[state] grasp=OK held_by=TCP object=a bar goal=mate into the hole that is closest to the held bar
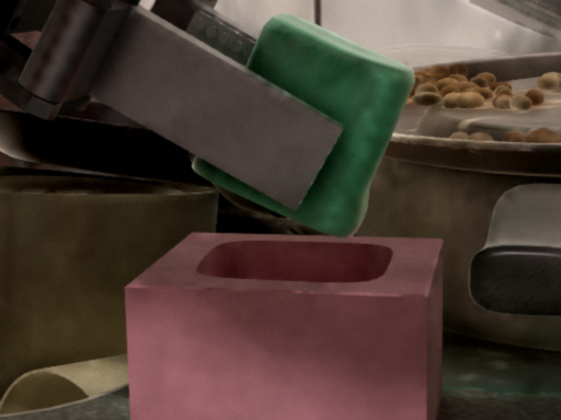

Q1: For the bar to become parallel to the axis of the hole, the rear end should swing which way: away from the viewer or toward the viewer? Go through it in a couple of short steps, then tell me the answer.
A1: If it were straight, the bar would be seen about 80° from end-on
It's seen about 76° from end-on
Its rear end leans 80 - 76 = 4° toward the viewer, so its lower end points away from the viewer
=> away
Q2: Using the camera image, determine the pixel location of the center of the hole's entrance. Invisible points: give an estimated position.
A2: [295, 259]
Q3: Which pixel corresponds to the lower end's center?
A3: [278, 191]
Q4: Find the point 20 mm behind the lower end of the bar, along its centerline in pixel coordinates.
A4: [306, 123]
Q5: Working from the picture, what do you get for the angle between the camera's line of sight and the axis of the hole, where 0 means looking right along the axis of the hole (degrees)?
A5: 76
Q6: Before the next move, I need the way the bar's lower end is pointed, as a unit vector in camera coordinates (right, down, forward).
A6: [-0.37, 0.89, 0.26]
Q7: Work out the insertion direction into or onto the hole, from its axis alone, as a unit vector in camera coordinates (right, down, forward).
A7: [0.02, 0.98, 0.20]
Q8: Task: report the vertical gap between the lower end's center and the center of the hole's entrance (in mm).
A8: 18.6
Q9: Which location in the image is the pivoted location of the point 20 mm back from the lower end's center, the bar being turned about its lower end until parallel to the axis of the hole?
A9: [276, 116]
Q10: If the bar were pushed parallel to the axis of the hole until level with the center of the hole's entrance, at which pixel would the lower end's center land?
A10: [279, 259]
